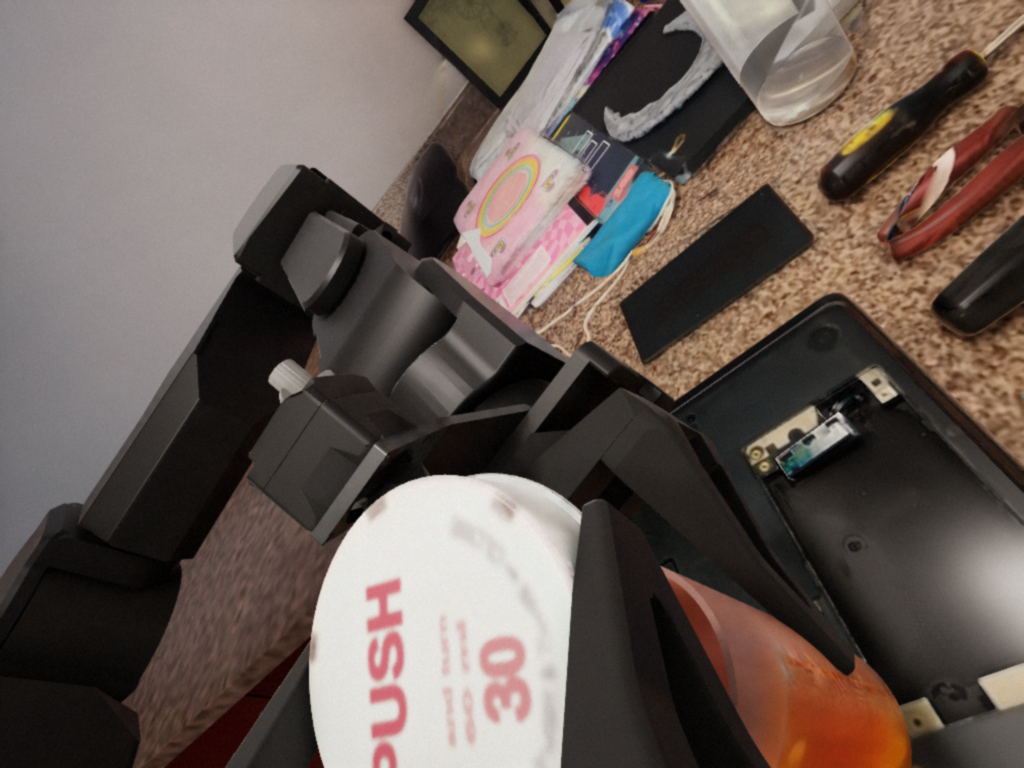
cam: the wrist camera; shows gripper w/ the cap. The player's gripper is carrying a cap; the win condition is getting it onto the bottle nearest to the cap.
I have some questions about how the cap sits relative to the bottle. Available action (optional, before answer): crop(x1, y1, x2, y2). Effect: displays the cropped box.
crop(360, 158, 970, 768)
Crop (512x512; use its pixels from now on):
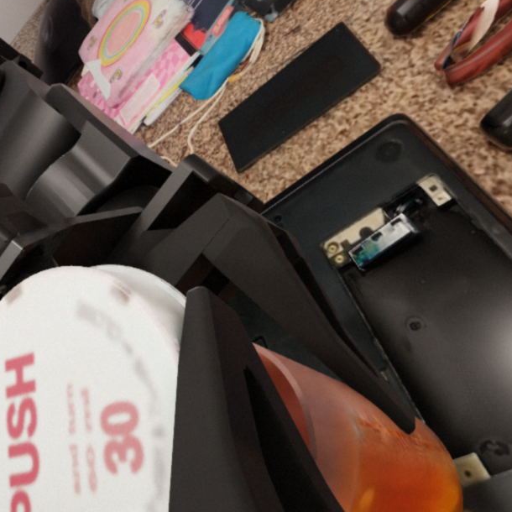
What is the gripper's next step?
Swing the cap's back end 15° toward the top of the picture and 15° to the far side, pivoting on its leading end. Then slide it straight on.
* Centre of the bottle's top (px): [220, 440]
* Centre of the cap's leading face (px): [103, 411]
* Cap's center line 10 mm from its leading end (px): [71, 419]
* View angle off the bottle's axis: 38°
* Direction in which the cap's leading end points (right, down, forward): [0.56, 0.23, 0.79]
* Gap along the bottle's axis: 38.3 mm
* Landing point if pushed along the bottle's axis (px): [220, 437]
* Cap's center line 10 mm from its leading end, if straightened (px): [64, 402]
